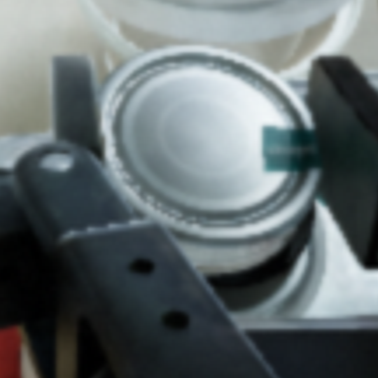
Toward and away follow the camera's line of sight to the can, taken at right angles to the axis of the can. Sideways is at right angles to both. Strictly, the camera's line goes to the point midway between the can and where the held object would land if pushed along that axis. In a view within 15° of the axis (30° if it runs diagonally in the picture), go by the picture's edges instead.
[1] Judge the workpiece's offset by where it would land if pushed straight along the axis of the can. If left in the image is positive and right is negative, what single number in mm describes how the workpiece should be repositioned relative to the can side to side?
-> -5.5 mm
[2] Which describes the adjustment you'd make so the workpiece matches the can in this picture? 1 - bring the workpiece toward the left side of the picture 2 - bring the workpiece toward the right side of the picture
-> 2
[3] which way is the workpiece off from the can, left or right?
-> left
